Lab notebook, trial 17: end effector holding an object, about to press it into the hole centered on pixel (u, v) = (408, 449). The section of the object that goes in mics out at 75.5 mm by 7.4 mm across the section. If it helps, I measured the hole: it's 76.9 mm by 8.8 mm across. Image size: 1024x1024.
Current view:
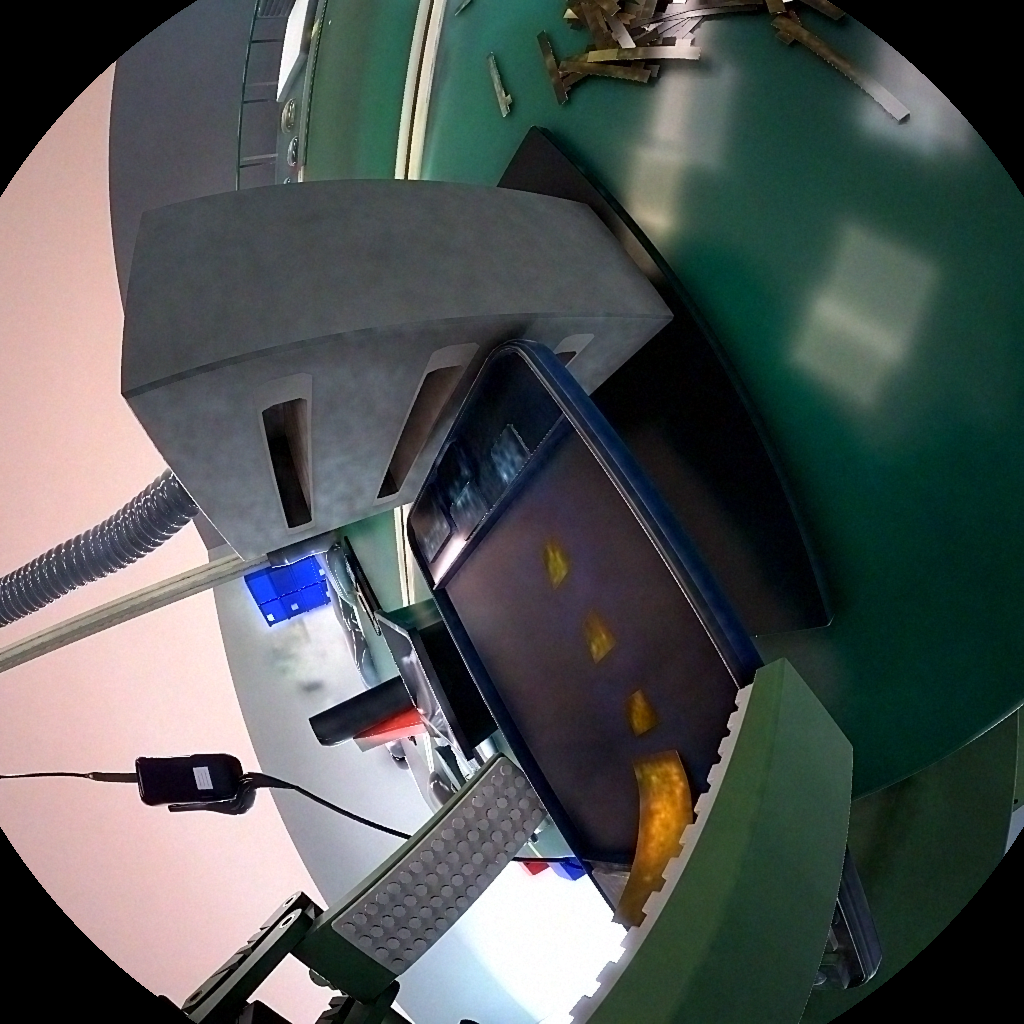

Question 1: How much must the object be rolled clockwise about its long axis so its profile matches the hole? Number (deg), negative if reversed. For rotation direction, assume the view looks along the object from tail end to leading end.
-9.8

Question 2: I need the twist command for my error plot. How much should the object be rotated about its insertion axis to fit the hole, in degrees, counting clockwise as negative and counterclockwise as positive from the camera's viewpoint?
9.8°

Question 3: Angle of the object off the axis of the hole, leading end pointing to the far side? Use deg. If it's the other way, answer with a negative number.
13.8

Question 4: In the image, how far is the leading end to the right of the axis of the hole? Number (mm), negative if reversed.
10.7

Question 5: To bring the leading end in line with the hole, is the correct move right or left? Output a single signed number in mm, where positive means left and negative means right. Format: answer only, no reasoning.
10.7

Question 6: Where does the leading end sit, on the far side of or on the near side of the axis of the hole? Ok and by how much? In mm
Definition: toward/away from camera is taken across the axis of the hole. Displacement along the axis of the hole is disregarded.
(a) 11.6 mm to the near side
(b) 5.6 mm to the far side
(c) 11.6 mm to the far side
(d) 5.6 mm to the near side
a

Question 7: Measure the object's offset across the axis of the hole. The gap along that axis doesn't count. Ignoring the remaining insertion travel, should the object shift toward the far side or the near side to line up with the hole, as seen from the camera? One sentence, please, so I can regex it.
It should shift toward the far side.
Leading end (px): (449, 444)
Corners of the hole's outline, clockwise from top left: (428, 370), (466, 364), (398, 492), (376, 499)
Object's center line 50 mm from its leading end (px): (547, 625)
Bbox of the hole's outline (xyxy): [376, 364, 466, 499]
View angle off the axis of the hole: 69.3°
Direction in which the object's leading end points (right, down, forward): [-0.46, -0.82, 0.35]
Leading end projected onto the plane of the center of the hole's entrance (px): (438, 418)
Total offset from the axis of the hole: 15.7 mm
